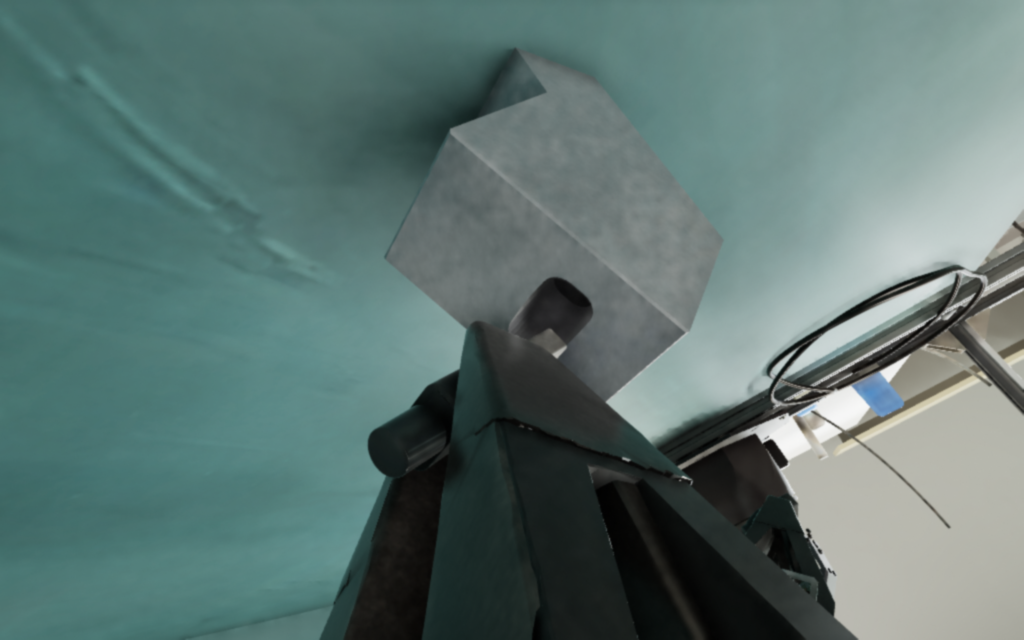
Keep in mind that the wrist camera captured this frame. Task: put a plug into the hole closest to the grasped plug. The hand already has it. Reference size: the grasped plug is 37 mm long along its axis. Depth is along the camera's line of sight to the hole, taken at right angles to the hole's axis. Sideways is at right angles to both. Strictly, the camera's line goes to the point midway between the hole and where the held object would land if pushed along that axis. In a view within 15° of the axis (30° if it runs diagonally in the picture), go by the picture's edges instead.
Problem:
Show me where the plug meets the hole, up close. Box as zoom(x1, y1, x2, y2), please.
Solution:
zoom(240, 180, 700, 640)
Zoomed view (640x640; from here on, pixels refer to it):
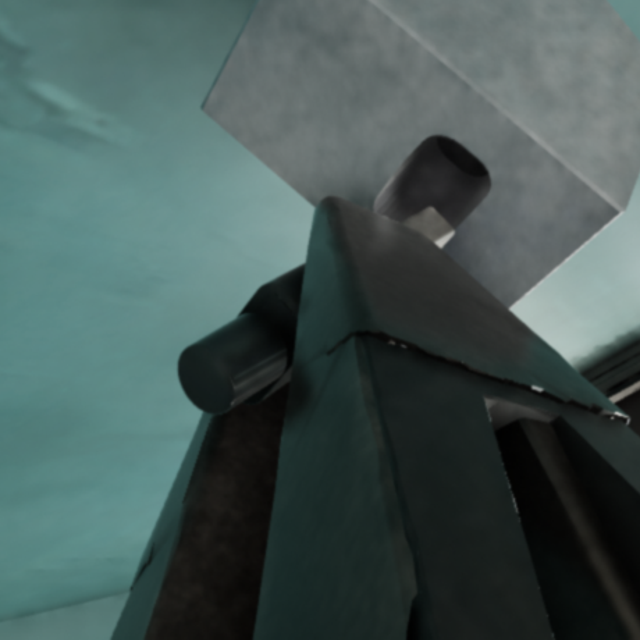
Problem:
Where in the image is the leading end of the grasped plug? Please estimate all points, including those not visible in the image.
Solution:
[415, 249]
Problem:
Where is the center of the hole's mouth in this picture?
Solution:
[428, 196]
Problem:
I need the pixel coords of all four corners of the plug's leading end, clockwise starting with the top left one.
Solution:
[430, 204], [456, 231], [401, 291], [377, 265]
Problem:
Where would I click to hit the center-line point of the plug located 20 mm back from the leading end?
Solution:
[320, 308]
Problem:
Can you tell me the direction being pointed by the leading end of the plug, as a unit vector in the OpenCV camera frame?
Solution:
[0.52, -0.24, 0.82]
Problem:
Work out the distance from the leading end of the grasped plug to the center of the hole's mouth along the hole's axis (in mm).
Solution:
3
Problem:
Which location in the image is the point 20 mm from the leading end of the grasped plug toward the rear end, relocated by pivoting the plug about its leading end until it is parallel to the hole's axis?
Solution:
[340, 349]
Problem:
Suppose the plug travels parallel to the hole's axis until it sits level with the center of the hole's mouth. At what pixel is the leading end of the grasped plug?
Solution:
[424, 237]
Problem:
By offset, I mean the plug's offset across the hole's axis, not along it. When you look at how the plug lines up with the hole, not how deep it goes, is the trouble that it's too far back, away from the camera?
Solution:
Yes
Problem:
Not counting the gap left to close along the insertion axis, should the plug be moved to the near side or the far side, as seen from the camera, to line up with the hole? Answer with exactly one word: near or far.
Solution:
near
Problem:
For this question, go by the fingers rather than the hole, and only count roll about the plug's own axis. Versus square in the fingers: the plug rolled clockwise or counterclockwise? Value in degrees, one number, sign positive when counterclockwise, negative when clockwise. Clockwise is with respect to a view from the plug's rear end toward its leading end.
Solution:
1
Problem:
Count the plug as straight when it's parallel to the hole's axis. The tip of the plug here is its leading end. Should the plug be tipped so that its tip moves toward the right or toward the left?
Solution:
Its tip should move toward the left.
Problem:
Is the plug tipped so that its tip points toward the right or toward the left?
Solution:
Its tip points toward the right.
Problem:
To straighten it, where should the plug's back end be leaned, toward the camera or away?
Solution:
It should be leaned away from the camera.
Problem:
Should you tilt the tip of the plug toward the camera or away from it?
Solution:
toward
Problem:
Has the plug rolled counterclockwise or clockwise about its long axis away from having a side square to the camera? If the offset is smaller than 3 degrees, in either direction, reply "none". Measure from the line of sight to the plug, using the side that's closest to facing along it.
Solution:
counterclockwise
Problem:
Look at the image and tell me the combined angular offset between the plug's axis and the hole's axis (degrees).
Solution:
14
